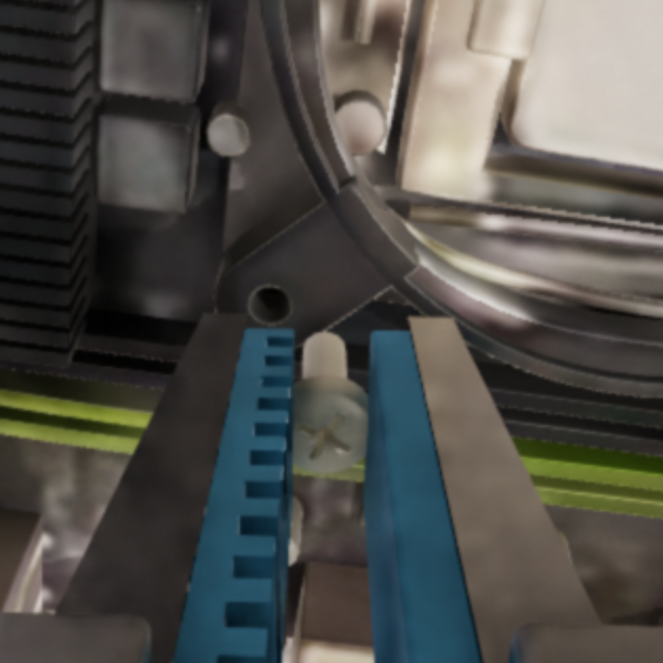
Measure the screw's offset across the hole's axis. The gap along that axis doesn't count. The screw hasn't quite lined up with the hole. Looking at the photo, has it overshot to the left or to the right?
It has overshot to the right.
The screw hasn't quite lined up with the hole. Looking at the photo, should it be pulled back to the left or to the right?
It should be pulled back to the left.
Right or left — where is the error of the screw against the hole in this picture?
Right
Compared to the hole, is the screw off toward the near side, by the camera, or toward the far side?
Toward the near side, 2.7 mm.
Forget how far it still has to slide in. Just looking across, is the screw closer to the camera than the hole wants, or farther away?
closer
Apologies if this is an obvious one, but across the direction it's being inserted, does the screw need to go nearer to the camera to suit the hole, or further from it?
further
